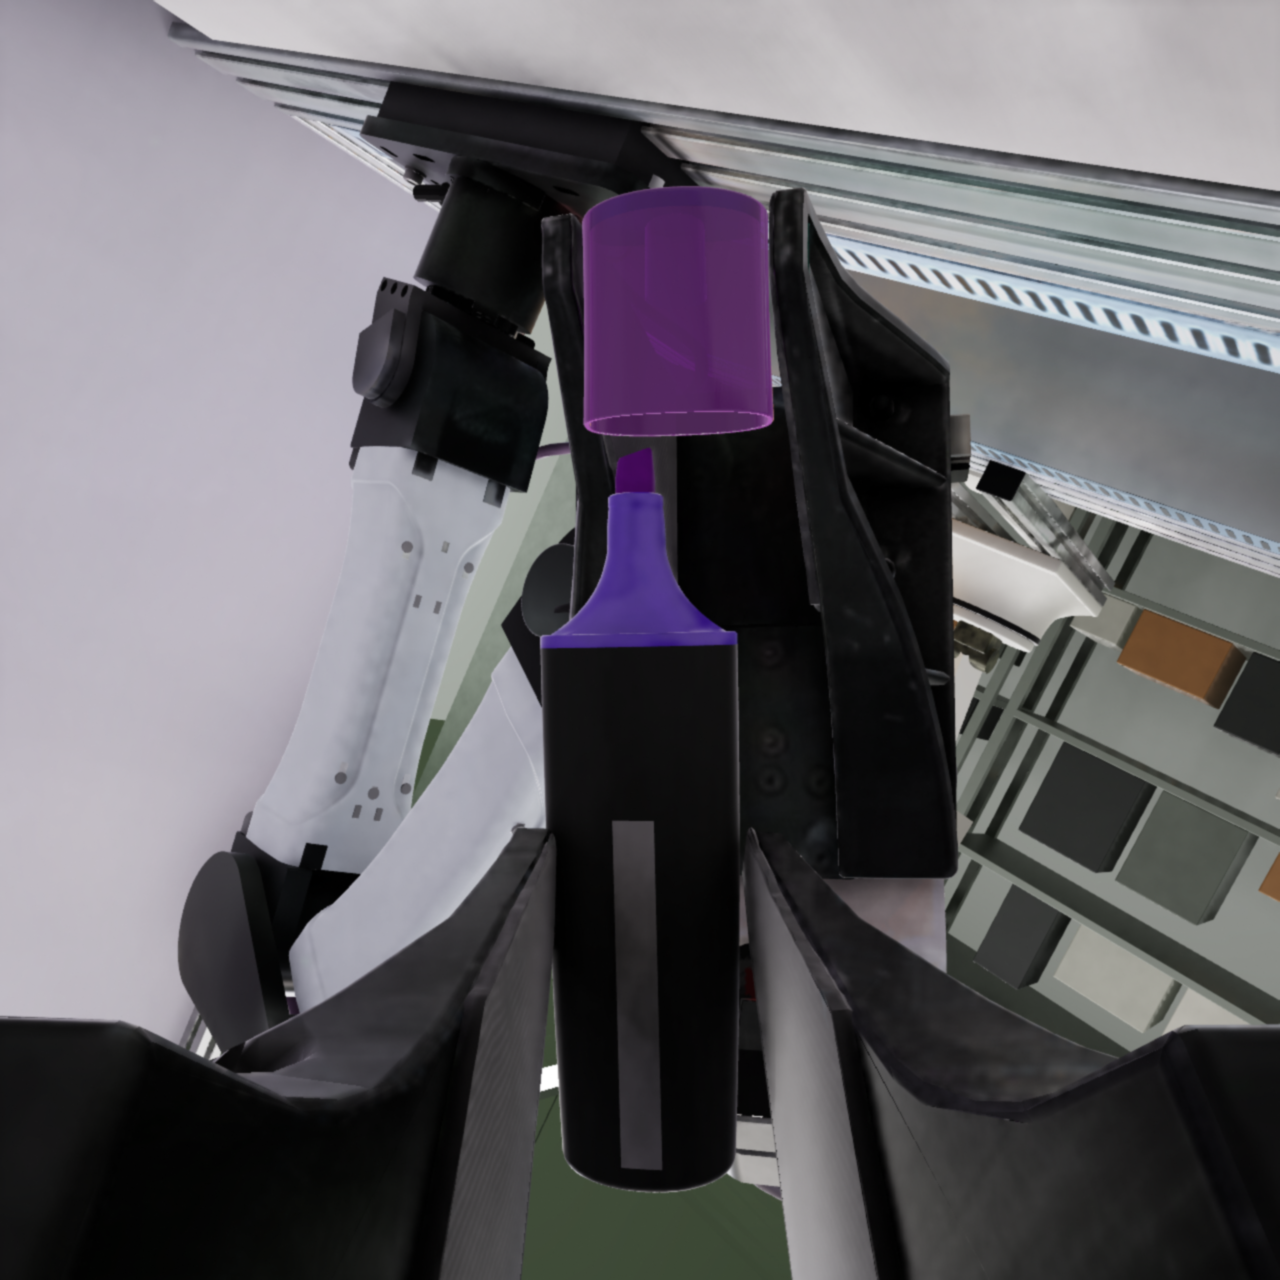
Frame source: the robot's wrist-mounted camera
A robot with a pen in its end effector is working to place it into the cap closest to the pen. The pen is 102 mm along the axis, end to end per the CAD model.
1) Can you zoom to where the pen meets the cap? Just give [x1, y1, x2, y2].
[360, 260, 870, 770]
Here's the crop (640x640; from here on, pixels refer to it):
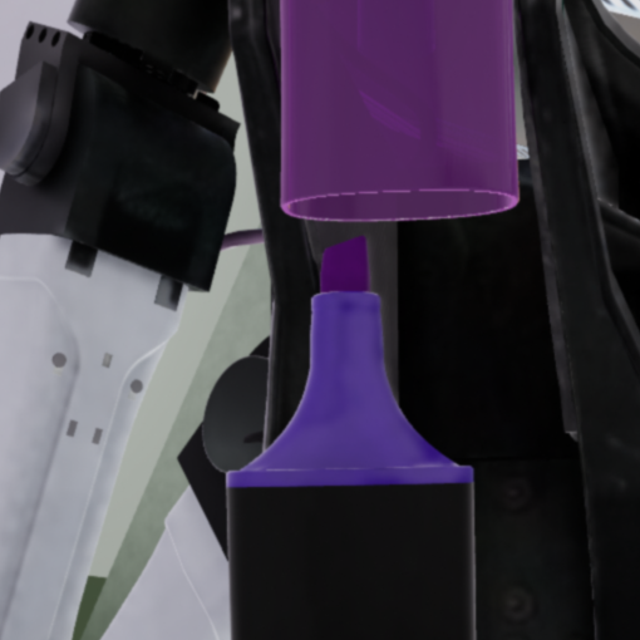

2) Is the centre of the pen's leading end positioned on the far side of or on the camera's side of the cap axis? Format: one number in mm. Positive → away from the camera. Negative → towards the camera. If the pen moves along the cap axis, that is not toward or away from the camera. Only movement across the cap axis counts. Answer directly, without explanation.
-3

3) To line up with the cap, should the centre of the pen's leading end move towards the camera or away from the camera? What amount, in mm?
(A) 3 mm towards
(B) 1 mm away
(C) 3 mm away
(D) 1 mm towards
C

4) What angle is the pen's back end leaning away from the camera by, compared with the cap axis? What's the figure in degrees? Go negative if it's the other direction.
0
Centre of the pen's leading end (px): [345, 236]
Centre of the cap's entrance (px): [399, 206]
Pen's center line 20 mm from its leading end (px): [349, 415]
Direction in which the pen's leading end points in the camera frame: [-0.02, -1.00, 0.00]
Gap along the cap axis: 4 mm
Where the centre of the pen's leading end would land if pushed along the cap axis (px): [344, 202]
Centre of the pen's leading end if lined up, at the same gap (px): [400, 240]
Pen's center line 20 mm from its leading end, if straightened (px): [348, 415]
